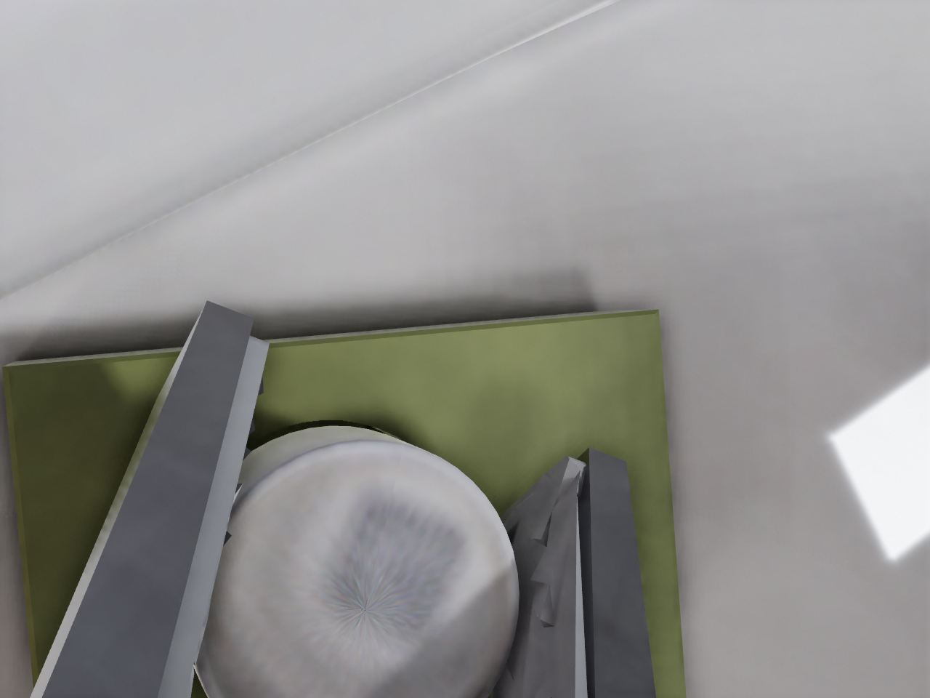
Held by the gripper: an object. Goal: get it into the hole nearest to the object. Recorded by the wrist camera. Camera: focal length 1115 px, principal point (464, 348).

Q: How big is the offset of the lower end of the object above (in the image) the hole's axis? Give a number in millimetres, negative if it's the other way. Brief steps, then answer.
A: Leading end at (330, 577), hole at (326, 571)
Gap along the axis ≈ 9.9 mm
Pushed straight in, it lands at (312, 558)
Its miss has a component of 14.1 px toward the top of the picture
Scale that way ≈ 9.18 px/mm
Offset = 14.1 / 9.18 = 1.5 mm
Answer: +1.5
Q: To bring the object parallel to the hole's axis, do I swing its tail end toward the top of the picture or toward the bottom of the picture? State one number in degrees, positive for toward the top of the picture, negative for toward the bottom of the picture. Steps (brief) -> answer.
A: Leading end at (330, 577)
10 mm back along its center line: (354, 600)
If it were straight, that would be at (352, 601)
The difference has a component of 0.8 px toward the top of the picture
At about 10.89 px/mm, that's 0.8 / 10.89 = 0.1 mm
Its tail end leans asin(0.1 / 10) = 1° that way, so its leading end points toward the bottom of the picture
Answer: -1
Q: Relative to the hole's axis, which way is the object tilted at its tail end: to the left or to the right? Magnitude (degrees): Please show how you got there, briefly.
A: Leading end at (330, 577)
10 mm back along its center line: (354, 600)
If it were straight, that would be at (352, 601)
The difference has a component of 2.2 px to the right
At about 10.76 px/mm, that's 2.2 / 10.76 = 0.2 mm
Its tail end leans asin(0.2 / 10) = 1° that way, so its leading end points to the left
Answer: 1 degree right
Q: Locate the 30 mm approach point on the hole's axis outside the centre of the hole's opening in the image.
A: (395, 646)
